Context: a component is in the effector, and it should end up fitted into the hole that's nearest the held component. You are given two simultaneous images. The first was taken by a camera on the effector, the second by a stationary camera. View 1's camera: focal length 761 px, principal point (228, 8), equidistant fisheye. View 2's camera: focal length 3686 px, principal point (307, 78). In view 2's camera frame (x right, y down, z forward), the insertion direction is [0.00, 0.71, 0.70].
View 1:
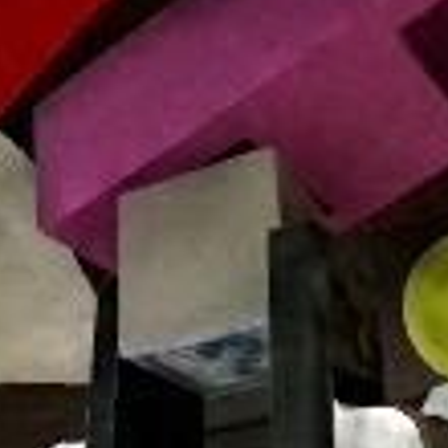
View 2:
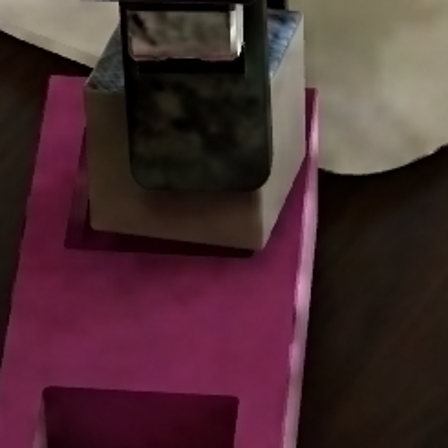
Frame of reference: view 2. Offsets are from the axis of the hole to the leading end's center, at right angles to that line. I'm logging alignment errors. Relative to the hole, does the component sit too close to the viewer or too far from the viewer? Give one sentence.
It sits too close to the viewer.

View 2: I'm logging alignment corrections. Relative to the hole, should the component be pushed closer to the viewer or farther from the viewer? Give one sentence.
It should be pushed farther from the viewer.

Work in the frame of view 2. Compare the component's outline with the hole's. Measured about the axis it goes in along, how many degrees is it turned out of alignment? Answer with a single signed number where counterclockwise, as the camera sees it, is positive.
-10 degrees

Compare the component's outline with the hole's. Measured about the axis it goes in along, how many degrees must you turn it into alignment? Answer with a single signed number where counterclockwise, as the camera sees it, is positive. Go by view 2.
+10 degrees

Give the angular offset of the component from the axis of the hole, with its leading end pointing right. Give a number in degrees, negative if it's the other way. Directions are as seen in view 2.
+1

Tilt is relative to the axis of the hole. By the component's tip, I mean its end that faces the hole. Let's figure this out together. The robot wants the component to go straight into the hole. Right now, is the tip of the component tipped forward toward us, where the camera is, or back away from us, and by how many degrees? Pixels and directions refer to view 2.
Forward toward us, 10 degrees.
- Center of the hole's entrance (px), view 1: (229, 218)
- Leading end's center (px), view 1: (229, 208)
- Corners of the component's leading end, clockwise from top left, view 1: (116, 193), (270, 140), (331, 219), (197, 261)
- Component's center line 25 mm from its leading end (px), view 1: (245, 345)
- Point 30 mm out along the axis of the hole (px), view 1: (268, 363)
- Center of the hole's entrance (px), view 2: (167, 189)
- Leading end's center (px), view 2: (199, 193)
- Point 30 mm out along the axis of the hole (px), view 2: (162, 55)
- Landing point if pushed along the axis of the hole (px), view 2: (200, 206)
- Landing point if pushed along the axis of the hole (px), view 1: (226, 195)
